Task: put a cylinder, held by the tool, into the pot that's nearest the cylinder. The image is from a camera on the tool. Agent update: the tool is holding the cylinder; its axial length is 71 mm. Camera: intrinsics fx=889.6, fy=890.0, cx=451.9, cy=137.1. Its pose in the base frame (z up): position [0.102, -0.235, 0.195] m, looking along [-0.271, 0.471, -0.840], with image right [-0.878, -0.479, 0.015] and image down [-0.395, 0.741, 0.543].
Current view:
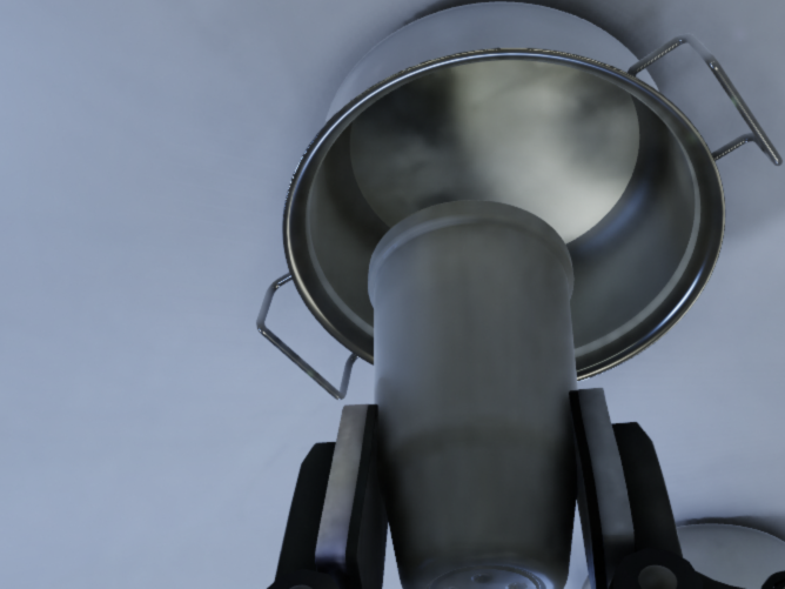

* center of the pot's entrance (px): [503, 244]
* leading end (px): [470, 271]
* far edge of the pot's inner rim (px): [512, 388]
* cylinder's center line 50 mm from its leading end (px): [479, 474]
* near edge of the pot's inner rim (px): [493, 58]
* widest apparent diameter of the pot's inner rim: 422 px
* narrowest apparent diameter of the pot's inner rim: 328 px
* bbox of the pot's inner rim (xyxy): [293, 59, 715, 387]
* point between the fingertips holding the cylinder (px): [477, 425]
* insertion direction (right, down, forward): [-0.01, -0.54, 0.84]
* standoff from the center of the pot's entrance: 3.5 mm
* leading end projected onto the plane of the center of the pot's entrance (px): [469, 261]
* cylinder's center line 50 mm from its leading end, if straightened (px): [479, 458]
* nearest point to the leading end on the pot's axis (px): [504, 254]
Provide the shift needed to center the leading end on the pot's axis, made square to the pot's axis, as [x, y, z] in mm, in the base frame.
[-4.4, -8.0, 0.0]
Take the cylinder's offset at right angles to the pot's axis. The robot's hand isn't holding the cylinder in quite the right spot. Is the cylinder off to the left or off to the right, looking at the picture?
It's off to the left.
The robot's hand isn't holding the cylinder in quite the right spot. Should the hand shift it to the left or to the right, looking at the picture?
It should shift it to the right.
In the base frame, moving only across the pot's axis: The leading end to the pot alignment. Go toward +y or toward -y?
-y
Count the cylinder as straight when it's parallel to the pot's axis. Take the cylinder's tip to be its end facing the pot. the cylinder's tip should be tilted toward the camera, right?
no
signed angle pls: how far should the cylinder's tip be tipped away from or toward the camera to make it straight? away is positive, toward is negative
+6°
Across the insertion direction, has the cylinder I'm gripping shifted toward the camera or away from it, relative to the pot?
It has shifted away from the camera.
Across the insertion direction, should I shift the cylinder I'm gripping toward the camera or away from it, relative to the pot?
I should shift it toward the camera.
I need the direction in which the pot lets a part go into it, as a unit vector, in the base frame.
[0.00, 0.00, -1.00]
